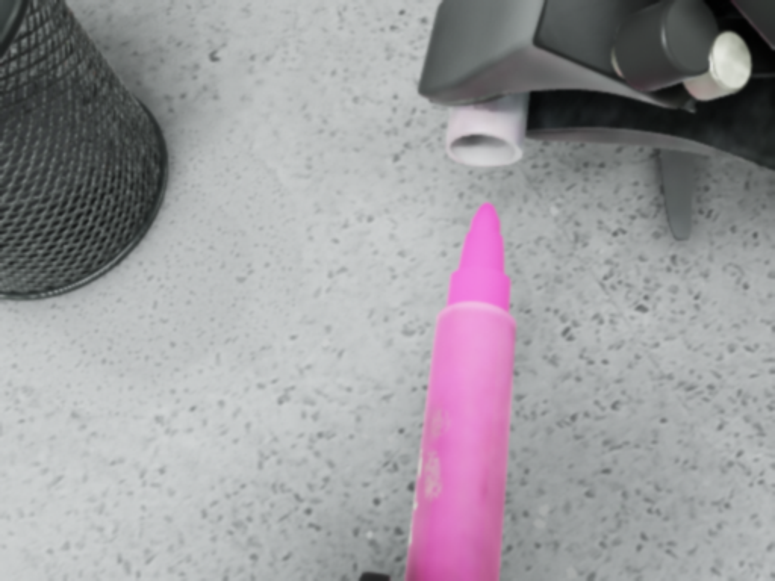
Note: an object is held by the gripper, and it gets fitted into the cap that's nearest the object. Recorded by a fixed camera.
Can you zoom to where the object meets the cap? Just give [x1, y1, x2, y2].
[330, 90, 620, 380]
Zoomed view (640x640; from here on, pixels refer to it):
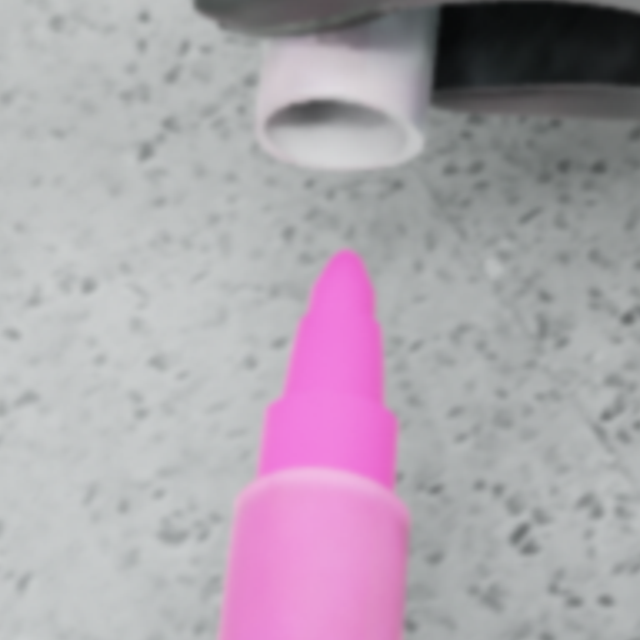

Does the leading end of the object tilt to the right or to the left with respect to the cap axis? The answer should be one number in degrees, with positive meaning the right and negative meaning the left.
-1

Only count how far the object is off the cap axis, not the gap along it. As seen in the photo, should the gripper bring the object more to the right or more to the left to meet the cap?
It should bring it more to the left.

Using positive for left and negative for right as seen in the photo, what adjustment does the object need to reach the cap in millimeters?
+2 mm

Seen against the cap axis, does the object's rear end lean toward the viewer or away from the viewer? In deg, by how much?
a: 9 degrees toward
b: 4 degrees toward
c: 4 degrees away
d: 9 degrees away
a

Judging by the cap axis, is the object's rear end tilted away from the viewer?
No

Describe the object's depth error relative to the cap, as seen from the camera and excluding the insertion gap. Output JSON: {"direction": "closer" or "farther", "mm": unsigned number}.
{"direction": "farther", "mm": 8}

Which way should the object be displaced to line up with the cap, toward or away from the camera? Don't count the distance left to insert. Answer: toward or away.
toward

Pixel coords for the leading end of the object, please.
(347, 252)

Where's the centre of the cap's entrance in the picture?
(335, 134)

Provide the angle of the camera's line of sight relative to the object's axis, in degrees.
58

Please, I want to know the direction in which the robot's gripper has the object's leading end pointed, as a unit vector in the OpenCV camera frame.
[0.13, -0.90, 0.42]

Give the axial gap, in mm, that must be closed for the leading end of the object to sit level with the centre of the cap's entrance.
7 mm

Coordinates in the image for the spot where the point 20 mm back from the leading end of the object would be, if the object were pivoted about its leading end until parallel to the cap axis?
(322, 463)

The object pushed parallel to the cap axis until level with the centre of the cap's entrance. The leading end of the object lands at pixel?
(355, 176)
